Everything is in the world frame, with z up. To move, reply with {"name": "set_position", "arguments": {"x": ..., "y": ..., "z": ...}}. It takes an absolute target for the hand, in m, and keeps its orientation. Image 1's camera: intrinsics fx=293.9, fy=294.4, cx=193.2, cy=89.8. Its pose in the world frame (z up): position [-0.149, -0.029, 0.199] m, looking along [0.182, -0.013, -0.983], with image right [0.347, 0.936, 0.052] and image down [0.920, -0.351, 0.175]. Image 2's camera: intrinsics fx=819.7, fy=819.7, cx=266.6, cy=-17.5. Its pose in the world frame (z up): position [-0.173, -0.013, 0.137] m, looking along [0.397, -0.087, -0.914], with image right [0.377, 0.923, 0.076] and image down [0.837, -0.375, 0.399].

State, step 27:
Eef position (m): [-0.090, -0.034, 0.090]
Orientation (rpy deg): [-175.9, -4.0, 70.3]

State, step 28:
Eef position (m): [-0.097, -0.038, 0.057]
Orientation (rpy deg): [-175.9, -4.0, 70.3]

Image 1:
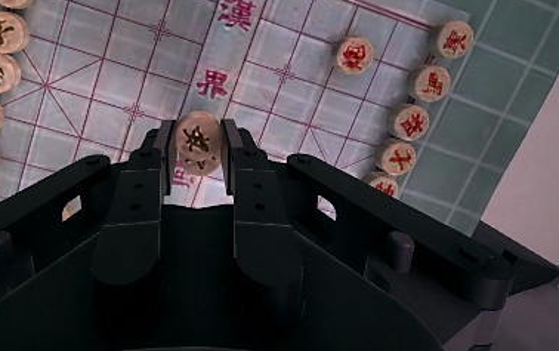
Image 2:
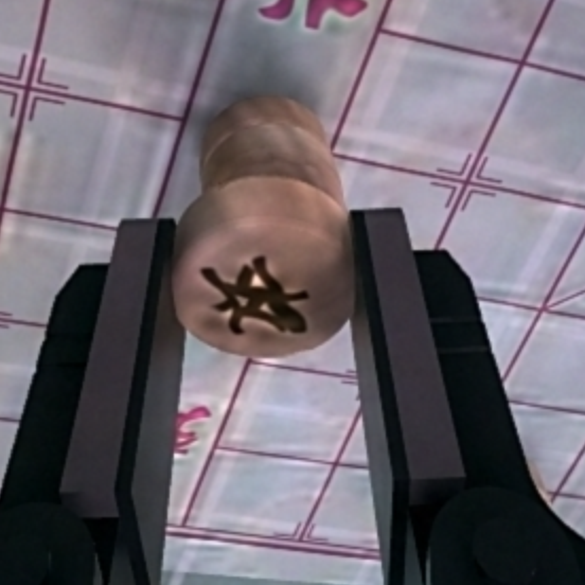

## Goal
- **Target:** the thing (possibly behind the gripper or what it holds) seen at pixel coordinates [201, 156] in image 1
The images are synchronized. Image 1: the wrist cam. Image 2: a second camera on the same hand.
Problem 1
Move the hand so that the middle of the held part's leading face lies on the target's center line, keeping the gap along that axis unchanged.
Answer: {"name": "set_position", "arguments": {"x": -0.082, "y": -0.042, "z": 0.057}}

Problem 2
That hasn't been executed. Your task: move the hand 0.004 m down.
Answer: {"name": "set_position", "arguments": {"x": -0.097, "y": -0.038, "z": 0.053}}
